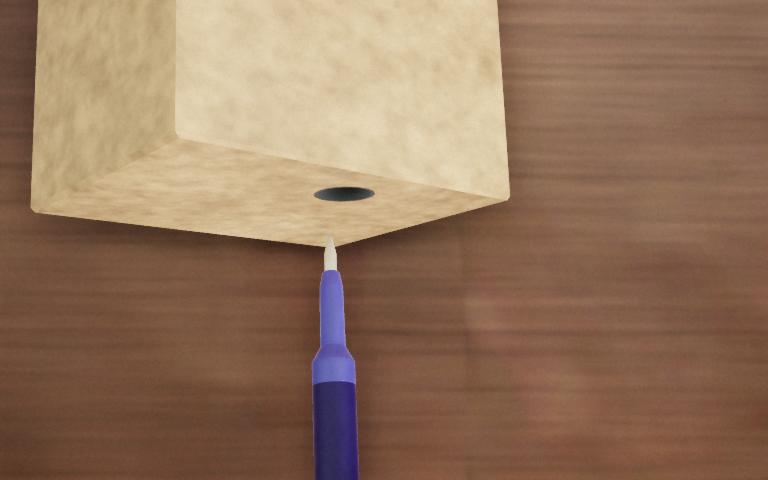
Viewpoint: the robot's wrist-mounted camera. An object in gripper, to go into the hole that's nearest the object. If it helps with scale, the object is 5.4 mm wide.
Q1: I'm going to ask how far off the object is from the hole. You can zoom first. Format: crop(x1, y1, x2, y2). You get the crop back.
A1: crop(240, 130, 530, 420)
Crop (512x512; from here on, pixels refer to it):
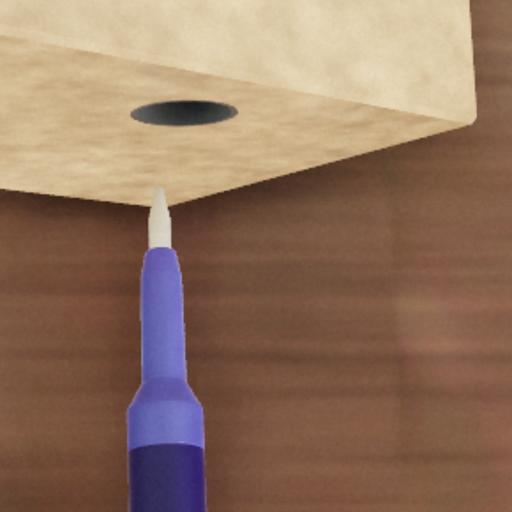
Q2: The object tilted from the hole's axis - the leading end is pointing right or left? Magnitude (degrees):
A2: 0 degrees
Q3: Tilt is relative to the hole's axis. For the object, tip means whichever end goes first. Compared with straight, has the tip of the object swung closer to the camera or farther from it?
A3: farther
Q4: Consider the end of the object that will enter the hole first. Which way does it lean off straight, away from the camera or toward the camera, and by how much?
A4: Away from the camera, 11°
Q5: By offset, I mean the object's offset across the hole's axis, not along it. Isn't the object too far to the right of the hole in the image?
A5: No
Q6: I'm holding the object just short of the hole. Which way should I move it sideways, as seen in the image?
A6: Right.
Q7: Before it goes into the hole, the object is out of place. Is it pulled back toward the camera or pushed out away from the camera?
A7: Pushed out
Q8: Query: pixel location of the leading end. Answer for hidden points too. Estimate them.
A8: (158, 188)
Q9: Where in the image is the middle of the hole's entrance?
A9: (184, 113)
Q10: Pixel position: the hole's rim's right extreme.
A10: (232, 112)
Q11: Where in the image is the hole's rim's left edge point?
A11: (135, 114)
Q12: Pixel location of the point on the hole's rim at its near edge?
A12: (184, 101)
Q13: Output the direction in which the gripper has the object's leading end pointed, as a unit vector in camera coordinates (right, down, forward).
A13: [-0.05, -0.93, 0.38]
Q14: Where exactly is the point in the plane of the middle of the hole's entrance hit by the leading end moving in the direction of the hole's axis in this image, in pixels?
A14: (156, 122)
